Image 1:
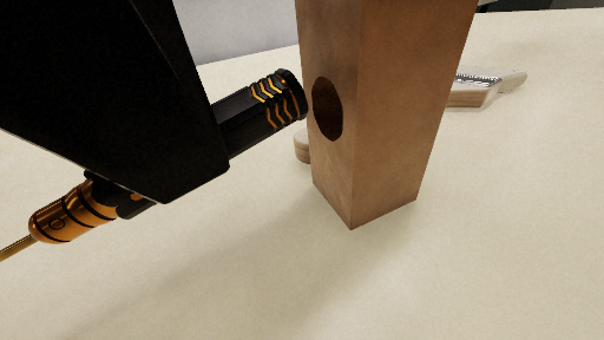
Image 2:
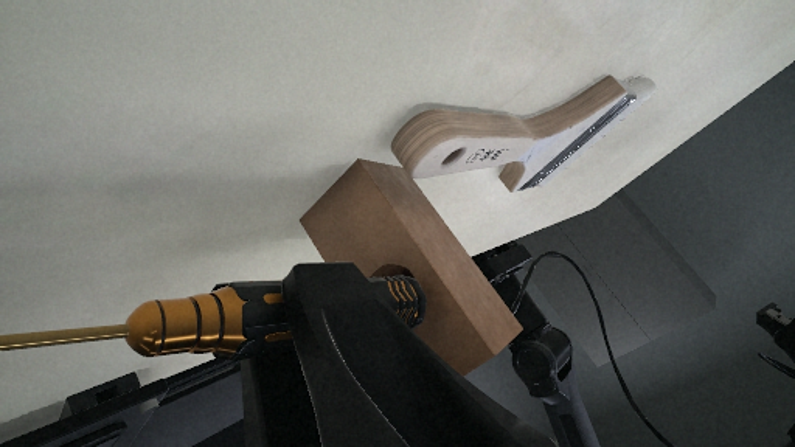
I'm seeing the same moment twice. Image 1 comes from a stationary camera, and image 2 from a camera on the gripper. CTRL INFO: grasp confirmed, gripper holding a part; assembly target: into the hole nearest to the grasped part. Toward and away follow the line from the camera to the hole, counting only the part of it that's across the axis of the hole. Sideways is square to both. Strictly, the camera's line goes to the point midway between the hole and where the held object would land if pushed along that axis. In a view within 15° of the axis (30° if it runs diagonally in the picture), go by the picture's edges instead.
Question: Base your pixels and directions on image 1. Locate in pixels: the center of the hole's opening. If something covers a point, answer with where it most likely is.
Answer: [325, 110]
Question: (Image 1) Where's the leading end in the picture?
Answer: [294, 93]
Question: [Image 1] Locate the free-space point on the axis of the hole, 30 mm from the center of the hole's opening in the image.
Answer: [247, 132]
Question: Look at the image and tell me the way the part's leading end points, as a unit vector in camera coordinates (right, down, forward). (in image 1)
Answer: [0.81, -0.54, 0.23]
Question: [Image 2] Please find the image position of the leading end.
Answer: [405, 303]
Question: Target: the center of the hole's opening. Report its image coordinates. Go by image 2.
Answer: [393, 295]
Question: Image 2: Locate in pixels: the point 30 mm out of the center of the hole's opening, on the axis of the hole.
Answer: [346, 310]
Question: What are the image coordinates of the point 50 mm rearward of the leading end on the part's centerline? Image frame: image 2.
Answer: [281, 315]
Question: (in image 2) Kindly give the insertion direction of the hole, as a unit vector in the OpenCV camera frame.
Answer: [0.48, -0.02, 0.88]
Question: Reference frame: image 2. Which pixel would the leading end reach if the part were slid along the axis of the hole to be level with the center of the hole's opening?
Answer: [417, 299]
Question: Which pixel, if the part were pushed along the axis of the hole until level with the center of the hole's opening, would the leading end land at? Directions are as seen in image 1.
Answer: [315, 88]
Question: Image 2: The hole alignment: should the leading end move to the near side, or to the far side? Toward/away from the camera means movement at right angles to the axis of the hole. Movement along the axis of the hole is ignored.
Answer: Far side
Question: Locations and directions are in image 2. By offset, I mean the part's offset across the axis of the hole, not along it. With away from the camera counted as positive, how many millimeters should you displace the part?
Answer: 9.1 mm
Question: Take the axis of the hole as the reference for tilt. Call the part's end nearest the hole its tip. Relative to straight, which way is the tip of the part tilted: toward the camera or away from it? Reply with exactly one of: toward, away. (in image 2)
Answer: toward
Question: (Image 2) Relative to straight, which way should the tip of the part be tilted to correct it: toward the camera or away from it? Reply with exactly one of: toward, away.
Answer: away
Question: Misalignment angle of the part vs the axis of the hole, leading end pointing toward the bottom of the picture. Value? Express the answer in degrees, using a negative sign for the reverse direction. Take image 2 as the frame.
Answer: 9
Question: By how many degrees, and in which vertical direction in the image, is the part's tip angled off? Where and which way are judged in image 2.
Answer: 9° down
